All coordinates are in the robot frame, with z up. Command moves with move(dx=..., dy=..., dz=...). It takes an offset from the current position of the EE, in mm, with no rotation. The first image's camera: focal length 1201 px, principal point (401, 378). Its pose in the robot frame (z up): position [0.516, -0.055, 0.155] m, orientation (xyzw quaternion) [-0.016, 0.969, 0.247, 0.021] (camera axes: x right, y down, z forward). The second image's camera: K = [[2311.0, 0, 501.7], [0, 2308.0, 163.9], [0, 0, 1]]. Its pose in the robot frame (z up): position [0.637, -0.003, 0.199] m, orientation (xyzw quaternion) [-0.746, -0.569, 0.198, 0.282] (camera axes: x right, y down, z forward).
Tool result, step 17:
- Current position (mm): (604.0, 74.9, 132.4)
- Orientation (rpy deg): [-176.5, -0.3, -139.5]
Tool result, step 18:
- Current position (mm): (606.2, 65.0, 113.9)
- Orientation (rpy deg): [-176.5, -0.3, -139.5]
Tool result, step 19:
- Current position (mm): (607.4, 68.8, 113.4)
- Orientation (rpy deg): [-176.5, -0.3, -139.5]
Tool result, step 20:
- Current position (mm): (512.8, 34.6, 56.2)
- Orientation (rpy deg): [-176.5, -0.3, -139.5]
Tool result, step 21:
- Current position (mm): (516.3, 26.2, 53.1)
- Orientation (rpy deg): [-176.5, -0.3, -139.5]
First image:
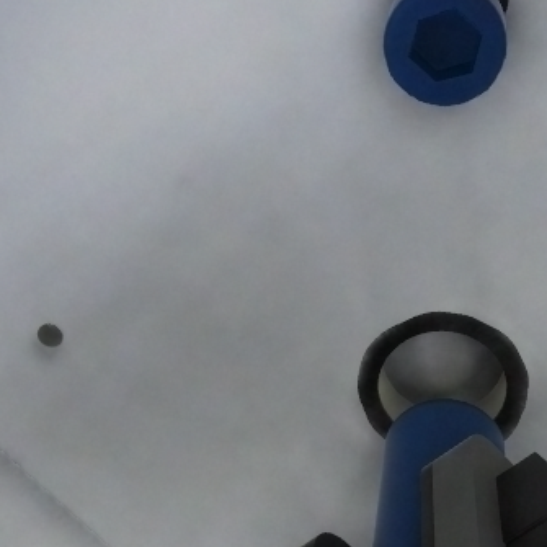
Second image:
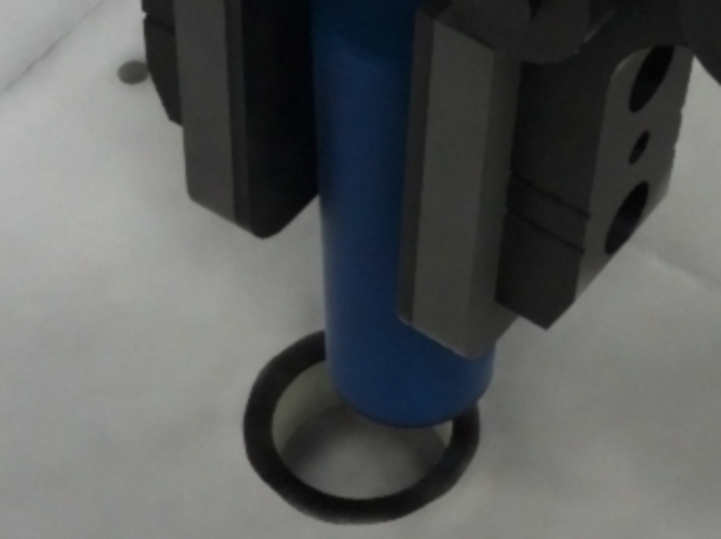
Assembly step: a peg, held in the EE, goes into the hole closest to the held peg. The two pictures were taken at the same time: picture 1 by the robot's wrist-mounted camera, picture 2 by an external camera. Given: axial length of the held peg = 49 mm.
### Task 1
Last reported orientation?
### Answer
[-176.5, -0.3, -139.5]
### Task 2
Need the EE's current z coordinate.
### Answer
53.1
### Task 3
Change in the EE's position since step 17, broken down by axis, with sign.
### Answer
(-87.7, -48.7, -79.3)
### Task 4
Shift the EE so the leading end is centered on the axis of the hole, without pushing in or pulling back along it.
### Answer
move(dx=0.6, dy=-4.9, dz=0.0)
